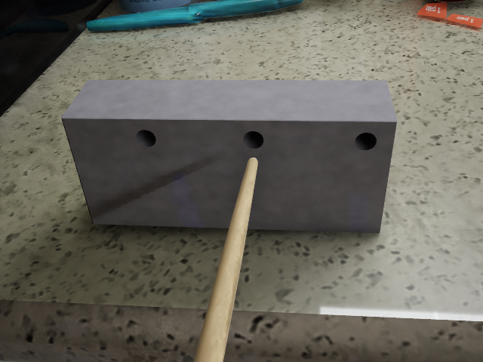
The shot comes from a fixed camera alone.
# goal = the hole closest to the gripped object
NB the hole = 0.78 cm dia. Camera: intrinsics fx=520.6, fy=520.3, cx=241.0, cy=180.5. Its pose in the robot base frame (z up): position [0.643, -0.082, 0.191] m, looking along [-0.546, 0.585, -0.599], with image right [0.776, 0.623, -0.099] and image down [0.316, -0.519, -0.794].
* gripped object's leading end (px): (253, 159)
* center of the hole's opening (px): (253, 140)
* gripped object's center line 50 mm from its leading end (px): (233, 252)
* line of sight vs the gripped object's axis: 31°
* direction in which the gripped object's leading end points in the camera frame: [0.13, -0.54, 0.83]

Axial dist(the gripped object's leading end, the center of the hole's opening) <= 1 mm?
no
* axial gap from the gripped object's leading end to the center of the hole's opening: 16 mm
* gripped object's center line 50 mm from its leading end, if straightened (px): (238, 263)
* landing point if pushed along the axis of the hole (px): (256, 136)

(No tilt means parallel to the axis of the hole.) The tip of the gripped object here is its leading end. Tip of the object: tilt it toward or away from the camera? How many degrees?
Toward, 4°

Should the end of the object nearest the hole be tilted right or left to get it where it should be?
left

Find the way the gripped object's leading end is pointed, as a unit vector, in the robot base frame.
[-0.52, 0.85, -0.08]

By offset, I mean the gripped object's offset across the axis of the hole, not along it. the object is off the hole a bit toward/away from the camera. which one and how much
toward, 2 mm

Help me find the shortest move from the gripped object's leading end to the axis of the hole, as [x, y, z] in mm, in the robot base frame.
[-1.2, -0.8, -1.7]

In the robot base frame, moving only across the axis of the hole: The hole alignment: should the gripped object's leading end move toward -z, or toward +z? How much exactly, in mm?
-z, 2 mm

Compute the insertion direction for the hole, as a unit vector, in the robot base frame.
[-0.55, 0.84, 0.00]
